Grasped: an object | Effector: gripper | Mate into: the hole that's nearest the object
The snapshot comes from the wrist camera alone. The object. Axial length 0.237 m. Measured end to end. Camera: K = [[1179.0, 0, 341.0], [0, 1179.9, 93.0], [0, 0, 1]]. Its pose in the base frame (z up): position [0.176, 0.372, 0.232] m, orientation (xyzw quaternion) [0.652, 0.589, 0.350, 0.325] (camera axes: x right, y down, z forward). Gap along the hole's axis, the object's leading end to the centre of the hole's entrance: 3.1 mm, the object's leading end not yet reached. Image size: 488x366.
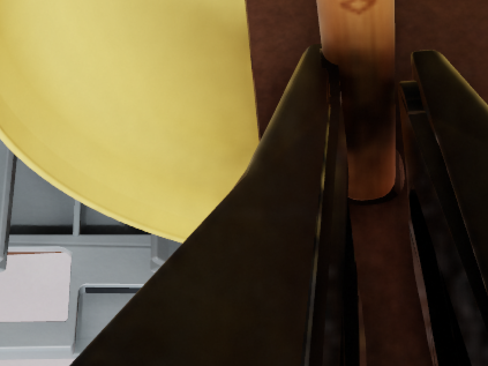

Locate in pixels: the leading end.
[366, 178]
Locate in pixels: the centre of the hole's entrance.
[367, 172]
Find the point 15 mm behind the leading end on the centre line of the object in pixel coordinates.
[362, 113]
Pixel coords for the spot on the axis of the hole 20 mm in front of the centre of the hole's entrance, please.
[360, 85]
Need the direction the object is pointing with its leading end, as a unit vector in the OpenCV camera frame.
[0.05, 0.54, 0.84]
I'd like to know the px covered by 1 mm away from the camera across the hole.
7.0
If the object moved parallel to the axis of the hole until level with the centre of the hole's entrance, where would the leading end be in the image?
[367, 190]
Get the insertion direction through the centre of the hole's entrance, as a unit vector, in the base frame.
[1.00, 0.00, 0.00]
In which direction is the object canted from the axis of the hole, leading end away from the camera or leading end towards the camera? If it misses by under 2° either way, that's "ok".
ok
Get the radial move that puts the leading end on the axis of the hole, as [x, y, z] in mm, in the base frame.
[0.0, 0.3, -2.5]
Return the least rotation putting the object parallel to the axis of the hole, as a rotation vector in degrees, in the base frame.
[0, 0, 1]
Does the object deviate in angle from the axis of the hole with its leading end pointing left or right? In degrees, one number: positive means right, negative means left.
-1
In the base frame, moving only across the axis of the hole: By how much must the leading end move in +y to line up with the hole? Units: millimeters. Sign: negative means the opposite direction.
0
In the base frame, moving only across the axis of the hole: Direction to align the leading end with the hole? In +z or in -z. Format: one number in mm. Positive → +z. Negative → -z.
-2
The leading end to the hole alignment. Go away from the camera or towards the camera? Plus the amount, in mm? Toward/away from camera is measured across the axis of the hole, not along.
2 mm away
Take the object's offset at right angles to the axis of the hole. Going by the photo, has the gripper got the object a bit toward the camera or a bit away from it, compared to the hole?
A bit toward the camera, 2 mm.
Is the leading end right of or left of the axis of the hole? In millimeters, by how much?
0 mm
